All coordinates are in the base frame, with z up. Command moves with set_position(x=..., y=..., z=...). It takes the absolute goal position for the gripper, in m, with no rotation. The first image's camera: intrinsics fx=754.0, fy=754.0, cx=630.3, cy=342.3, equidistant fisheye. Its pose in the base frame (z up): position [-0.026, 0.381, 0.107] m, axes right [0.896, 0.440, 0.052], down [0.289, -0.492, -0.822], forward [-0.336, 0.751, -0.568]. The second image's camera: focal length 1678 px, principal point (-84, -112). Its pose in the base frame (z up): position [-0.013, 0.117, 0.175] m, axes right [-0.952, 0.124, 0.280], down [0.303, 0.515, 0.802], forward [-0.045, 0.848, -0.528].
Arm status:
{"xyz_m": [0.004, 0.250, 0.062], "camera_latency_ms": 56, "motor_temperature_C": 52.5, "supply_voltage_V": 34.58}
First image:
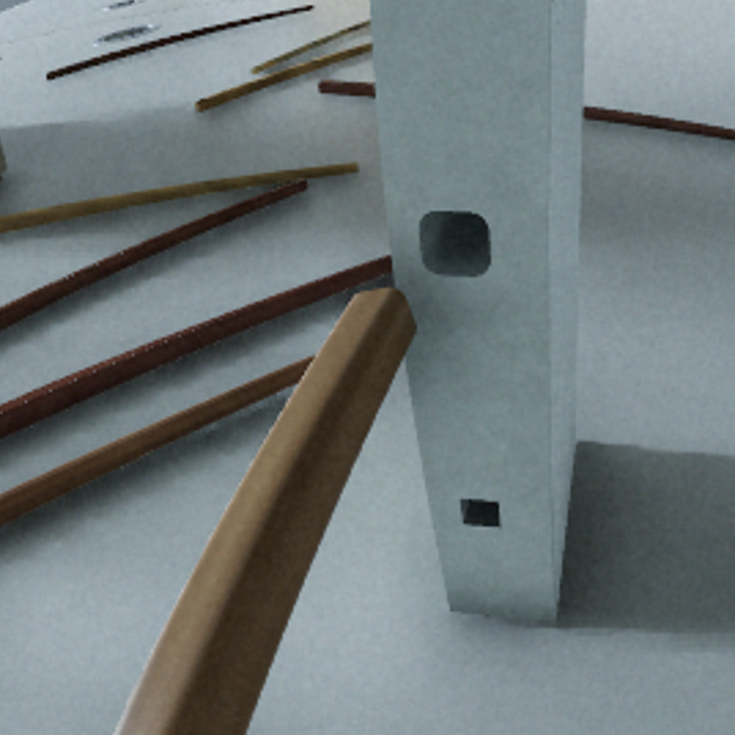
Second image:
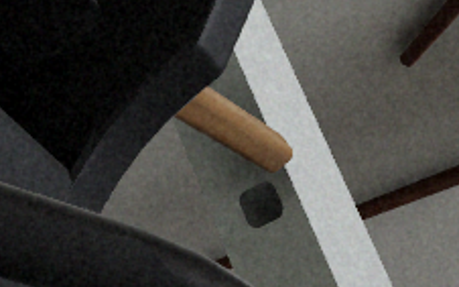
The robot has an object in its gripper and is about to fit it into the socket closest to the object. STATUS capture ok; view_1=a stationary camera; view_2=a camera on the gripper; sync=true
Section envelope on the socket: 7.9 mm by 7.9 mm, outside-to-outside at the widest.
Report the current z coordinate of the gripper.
0.062 m
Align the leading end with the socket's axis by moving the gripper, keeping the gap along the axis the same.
set_position(x=0.011, y=0.253, z=0.069)
